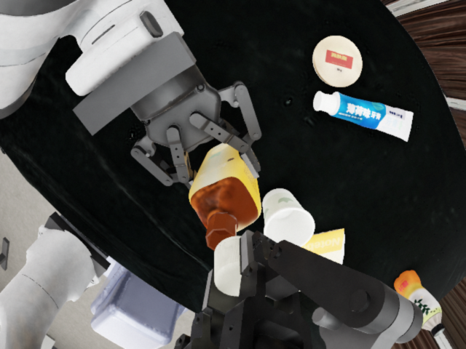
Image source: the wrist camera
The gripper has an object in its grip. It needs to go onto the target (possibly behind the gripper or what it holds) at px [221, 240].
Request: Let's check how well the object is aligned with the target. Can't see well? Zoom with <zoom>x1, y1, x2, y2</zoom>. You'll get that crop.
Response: <zoom>180, 200, 280, 300</zoom>
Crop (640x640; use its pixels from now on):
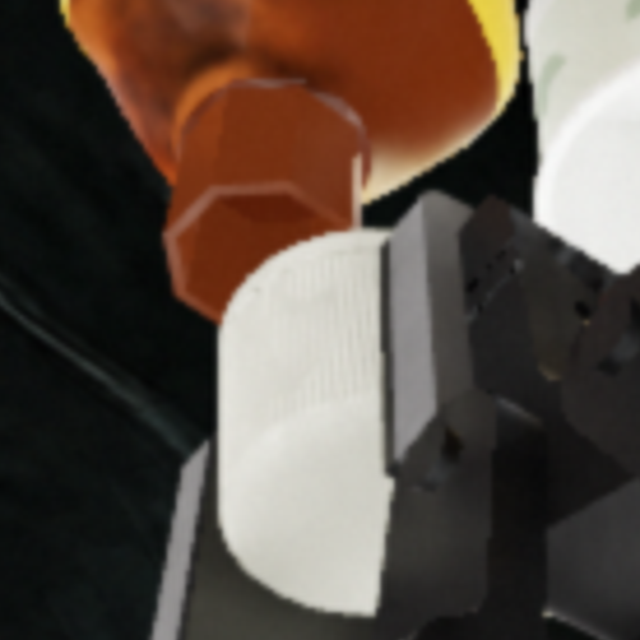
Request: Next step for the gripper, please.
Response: Tilt the object's tail end 5° left, pivoting on its leading end. Shift the object 11 mm left and 5 mm away from the camera. Then push it straight on.
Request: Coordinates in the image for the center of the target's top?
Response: (262, 261)
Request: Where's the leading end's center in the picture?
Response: (361, 343)
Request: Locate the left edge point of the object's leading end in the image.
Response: (219, 341)
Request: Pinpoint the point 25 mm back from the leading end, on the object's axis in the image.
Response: (382, 515)
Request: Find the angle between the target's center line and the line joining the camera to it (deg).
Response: 37°
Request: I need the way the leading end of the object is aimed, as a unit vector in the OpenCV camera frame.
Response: [-0.06, -0.34, 0.94]
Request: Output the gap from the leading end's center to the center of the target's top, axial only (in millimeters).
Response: 20 mm
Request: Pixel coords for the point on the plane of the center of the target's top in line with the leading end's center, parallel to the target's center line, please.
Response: (363, 231)
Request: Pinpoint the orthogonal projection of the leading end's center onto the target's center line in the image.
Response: (249, 374)
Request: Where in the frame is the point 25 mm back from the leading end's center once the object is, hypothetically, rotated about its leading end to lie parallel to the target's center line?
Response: (358, 517)
